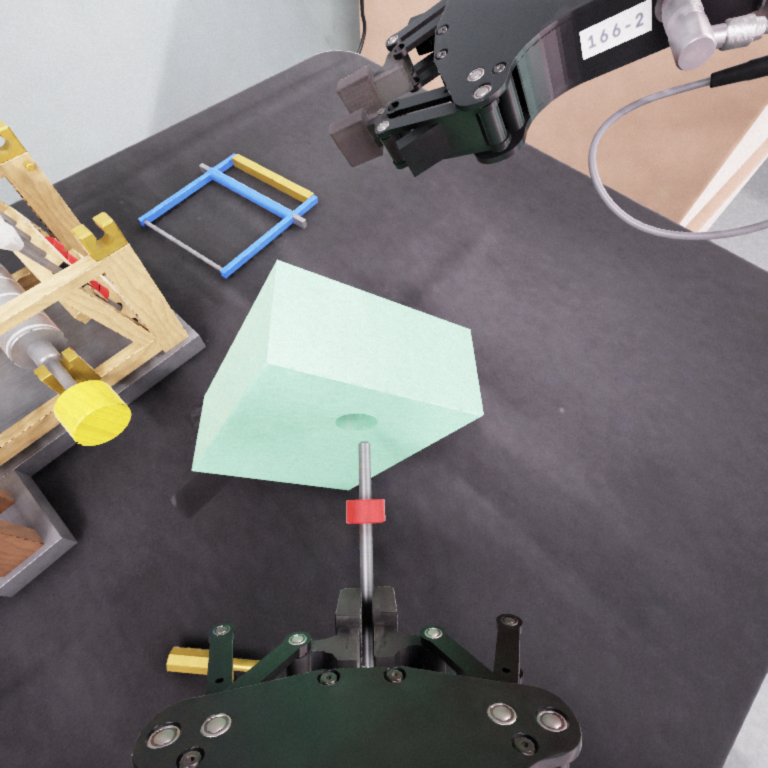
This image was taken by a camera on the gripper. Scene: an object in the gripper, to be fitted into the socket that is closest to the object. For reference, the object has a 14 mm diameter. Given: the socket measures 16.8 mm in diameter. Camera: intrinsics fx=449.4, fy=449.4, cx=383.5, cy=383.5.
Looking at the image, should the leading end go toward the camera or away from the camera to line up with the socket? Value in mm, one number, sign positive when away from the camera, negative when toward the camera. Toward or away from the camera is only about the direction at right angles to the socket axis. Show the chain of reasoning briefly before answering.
Leading end at (364, 441), socket at (356, 422)
Gap along the axis ≈ 10.7 mm
Pushed straight in, it lands at (363, 415)
Its miss has a component of 6.8 px toward the camera
Scale that way ≈ 1.06 px/mm
Offset = 6.8 / 1.06 = 6.4 mm
So: +6.4

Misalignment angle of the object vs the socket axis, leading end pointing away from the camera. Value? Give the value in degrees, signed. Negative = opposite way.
-14
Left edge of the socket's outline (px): (335, 422)
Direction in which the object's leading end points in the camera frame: [-0.03, -0.97, 0.25]
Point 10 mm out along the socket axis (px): (356, 446)
